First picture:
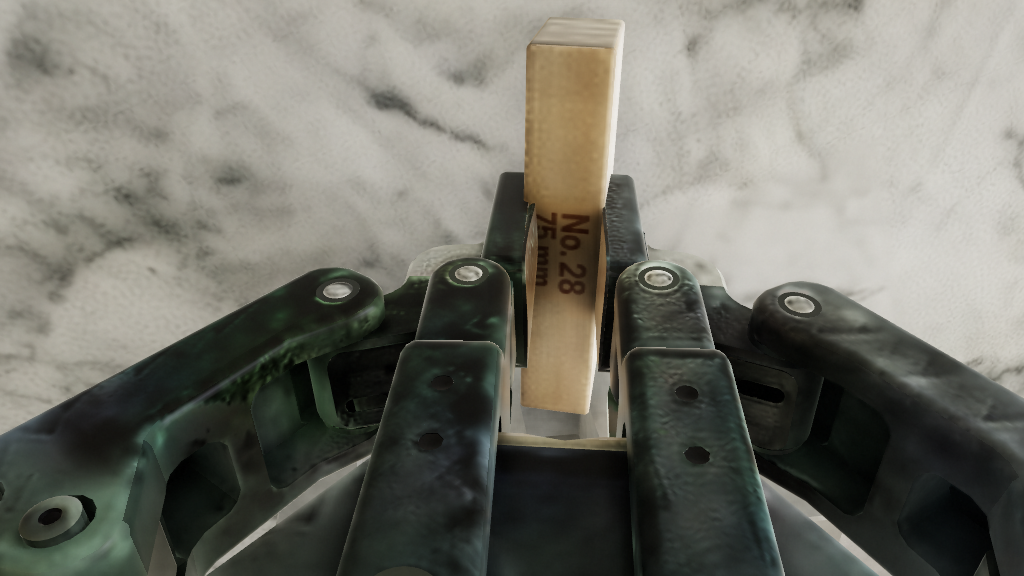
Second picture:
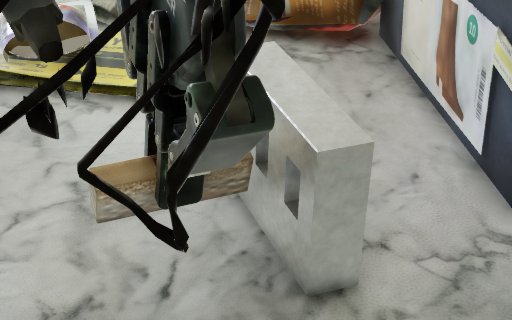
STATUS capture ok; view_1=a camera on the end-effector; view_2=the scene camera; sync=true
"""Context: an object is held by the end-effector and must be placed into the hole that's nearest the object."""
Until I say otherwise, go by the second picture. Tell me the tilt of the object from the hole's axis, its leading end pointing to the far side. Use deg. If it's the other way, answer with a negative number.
-1
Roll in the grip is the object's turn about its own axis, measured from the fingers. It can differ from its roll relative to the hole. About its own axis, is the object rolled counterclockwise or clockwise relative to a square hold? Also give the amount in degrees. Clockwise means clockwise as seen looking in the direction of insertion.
clockwise, 7°
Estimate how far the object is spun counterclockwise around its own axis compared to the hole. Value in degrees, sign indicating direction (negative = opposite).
-19
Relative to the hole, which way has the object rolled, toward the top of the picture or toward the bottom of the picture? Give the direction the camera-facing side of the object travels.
down
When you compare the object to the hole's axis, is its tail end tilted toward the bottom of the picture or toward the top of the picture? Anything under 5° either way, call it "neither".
neither
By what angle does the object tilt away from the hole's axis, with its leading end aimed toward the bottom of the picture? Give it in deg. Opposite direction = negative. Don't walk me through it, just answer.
-1
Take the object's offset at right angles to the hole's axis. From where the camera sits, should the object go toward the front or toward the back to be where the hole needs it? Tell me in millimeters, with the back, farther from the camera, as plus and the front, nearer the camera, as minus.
-5.5 mm
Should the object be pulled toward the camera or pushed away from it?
pulled
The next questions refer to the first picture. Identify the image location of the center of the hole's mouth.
[560, 427]
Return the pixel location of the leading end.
[561, 377]
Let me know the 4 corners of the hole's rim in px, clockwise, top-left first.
[517, 392], [582, 387], [609, 466], [535, 473]
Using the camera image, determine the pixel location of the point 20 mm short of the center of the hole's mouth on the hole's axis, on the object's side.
[565, 354]
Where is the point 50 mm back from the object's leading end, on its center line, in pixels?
[572, 166]
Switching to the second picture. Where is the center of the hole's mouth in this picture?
[261, 148]
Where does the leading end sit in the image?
[246, 164]
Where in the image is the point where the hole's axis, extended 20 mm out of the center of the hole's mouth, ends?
[222, 155]
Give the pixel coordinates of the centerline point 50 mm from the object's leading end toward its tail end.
[145, 185]
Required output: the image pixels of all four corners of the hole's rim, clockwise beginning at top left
[256, 117], [269, 132], [267, 179], [255, 163]
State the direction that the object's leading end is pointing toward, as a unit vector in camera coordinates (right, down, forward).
[0.93, -0.19, 0.32]
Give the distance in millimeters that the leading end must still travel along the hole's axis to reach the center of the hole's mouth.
7.5 mm
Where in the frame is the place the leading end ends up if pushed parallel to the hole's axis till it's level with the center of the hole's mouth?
[260, 161]
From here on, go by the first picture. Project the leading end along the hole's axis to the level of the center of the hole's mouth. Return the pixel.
[559, 402]
